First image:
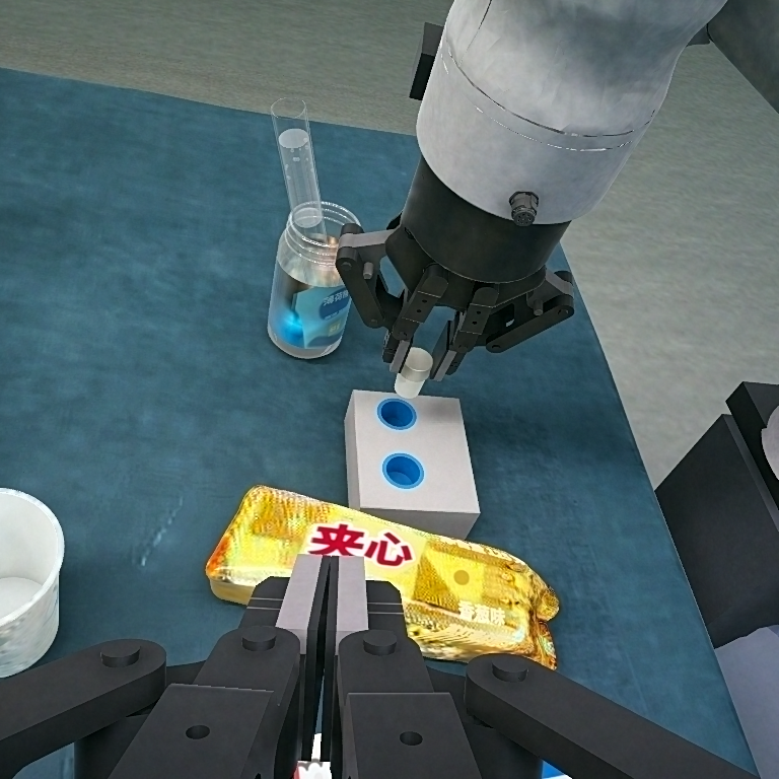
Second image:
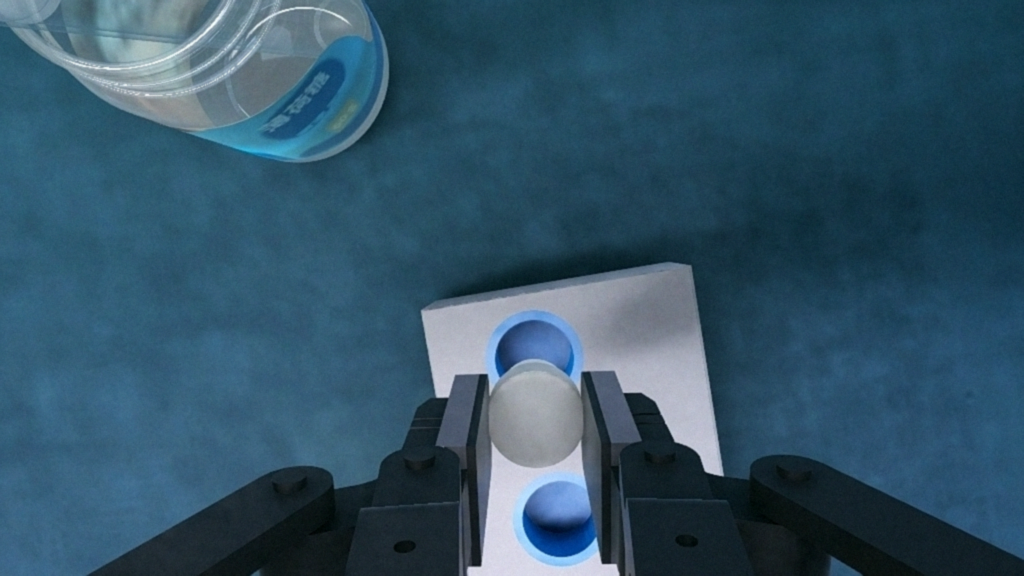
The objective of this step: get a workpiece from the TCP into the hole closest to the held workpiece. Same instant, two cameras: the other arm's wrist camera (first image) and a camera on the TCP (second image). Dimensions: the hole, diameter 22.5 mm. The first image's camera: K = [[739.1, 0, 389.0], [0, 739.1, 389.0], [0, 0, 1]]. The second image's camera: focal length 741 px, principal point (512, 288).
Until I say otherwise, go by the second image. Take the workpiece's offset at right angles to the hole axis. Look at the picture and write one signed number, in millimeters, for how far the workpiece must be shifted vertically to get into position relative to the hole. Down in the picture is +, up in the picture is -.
-3.3 mm
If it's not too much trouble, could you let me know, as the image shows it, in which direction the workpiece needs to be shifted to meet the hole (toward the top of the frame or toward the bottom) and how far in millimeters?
Toward the top of the frame, 3.3 mm
